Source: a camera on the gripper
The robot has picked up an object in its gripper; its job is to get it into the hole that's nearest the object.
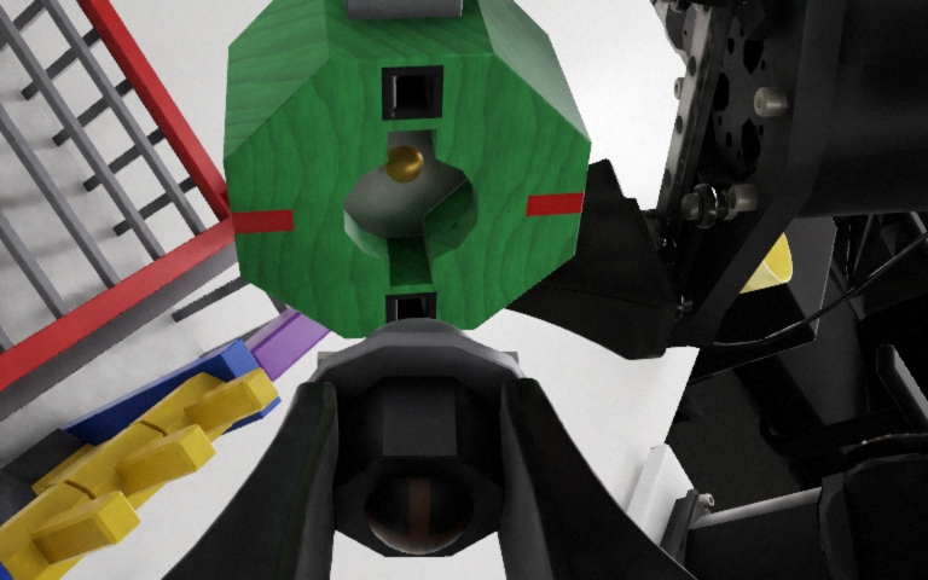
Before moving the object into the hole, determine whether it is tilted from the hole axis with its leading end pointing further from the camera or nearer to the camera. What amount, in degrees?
Further, 2 deg
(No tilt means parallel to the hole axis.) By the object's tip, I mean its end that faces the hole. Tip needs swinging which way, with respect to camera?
Toward the camera.
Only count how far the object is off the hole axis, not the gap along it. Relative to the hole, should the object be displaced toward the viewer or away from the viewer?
Toward the viewer
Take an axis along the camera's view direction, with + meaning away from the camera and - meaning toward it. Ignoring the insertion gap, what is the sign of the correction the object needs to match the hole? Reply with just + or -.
-
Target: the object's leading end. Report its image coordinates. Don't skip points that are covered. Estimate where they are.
(418, 360)
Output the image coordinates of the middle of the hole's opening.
(412, 212)
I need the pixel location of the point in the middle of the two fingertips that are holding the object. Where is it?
(416, 431)
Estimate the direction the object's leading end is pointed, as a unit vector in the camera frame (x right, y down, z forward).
[-0.04, -0.67, 0.74]
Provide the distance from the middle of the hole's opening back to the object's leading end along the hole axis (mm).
25.8 mm
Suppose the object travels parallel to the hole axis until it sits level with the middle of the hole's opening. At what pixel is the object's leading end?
(403, 262)
